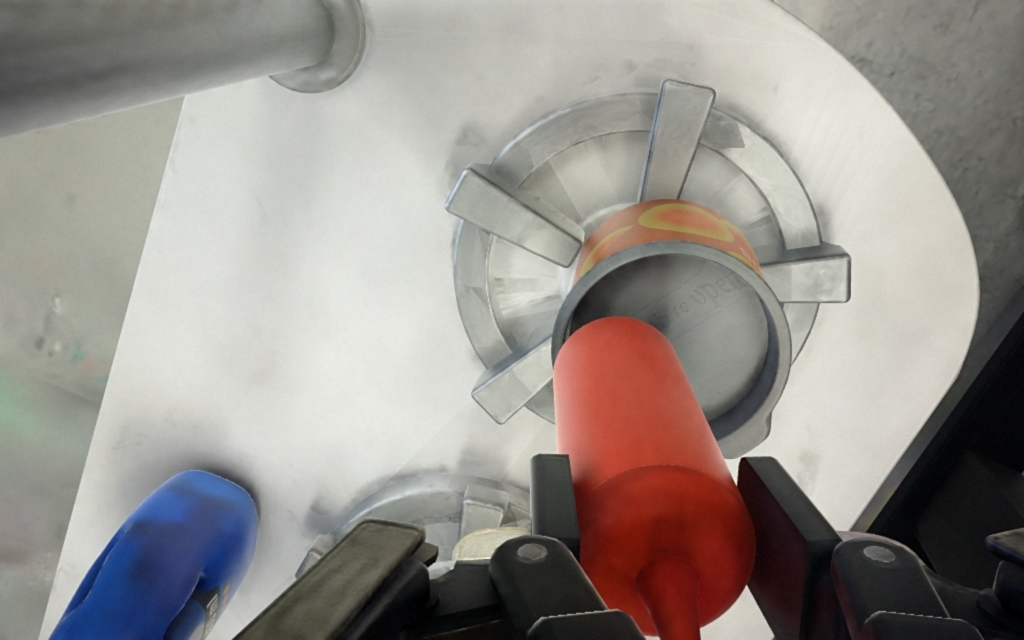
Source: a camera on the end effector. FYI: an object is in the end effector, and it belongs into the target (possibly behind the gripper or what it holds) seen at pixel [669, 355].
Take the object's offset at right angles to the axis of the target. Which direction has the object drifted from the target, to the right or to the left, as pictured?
It has drifted to the left.
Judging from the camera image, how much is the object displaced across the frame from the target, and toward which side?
14.8 mm toward the left
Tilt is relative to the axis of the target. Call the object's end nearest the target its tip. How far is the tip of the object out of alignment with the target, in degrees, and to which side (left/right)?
6.0 degrees, left
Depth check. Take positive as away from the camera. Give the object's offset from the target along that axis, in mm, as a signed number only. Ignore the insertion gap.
+1.4
